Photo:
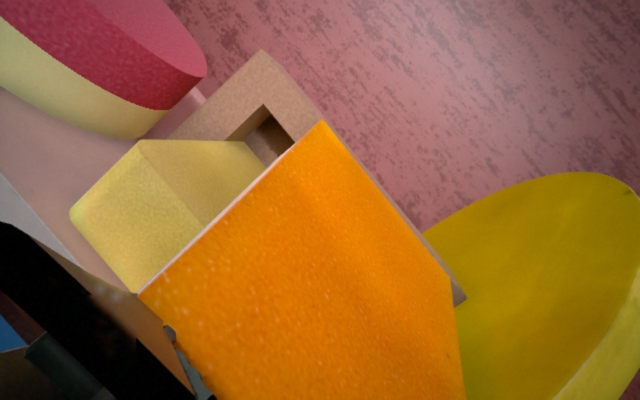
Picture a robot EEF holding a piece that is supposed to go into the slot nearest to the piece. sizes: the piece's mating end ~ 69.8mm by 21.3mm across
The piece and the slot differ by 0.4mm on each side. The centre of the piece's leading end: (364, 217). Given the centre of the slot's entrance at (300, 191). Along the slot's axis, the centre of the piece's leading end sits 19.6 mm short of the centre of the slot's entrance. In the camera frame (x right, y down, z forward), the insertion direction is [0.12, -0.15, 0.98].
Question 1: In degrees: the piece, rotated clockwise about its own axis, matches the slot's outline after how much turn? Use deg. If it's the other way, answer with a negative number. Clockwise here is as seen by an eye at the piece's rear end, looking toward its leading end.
-2
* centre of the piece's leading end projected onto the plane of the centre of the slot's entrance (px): (365, 208)

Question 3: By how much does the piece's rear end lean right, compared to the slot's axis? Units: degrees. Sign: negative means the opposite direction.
-6

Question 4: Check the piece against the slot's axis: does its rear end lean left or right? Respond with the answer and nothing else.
left

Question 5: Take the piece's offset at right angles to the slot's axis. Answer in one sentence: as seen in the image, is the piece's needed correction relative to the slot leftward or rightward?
Its needed correction is leftward.

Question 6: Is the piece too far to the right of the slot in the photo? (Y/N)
Y

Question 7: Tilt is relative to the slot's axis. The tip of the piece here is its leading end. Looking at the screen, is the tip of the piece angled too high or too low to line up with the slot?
Too high

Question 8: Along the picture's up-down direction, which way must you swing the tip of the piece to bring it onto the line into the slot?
Downward
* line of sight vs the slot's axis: 12°

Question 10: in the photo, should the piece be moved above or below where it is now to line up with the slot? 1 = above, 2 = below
1
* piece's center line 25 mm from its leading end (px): (353, 255)
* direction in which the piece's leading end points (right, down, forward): [0.22, -0.39, 0.90]
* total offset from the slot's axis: 26.5 mm
